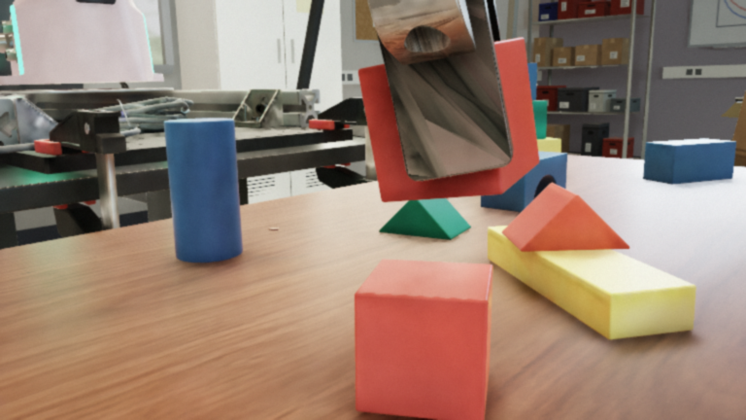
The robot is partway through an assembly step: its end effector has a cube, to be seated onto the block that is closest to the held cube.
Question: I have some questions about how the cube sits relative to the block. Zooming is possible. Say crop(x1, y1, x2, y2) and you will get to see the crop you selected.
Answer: crop(330, 80, 640, 390)
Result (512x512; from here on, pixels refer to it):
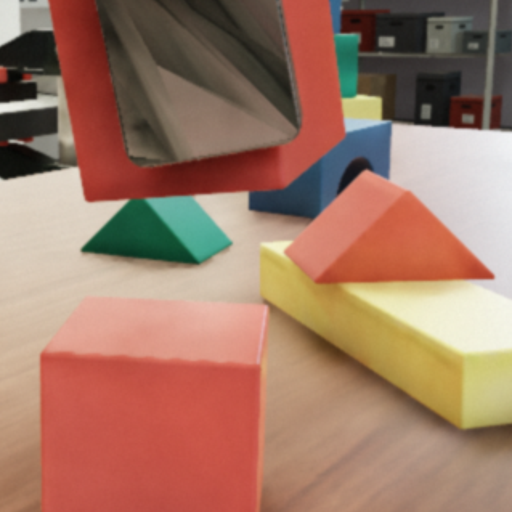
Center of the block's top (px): (161, 325)
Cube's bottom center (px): (219, 170)
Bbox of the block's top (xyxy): [37, 294, 269, 365]
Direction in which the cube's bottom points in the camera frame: [0.19, 0.96, 0.21]
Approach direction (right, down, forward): [0.02, 0.98, 0.20]
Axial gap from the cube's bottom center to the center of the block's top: 22.8 mm
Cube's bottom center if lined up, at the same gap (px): (161, 171)
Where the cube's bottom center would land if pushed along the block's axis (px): (217, 324)

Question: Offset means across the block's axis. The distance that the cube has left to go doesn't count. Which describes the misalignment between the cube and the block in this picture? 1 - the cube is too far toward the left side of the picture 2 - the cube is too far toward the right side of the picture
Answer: 2

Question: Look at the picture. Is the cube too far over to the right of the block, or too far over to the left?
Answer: right

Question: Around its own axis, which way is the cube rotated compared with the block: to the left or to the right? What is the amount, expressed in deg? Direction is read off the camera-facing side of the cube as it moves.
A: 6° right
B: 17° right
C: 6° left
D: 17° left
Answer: D

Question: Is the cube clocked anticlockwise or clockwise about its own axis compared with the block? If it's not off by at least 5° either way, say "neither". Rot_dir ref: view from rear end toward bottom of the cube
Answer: Clockwise

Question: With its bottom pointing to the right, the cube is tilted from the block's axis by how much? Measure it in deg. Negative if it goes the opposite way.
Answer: 10

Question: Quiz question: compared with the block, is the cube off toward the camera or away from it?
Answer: Away from it

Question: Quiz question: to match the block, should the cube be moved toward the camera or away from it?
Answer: Toward it

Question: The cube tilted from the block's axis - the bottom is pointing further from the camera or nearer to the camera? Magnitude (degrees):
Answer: Further, 2°

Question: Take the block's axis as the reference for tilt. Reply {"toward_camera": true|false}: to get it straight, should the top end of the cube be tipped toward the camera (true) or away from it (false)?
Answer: {"toward_camera": false}

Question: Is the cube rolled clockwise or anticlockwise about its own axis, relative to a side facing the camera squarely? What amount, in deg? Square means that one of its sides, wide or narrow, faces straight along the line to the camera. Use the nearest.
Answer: Clockwise, 23°
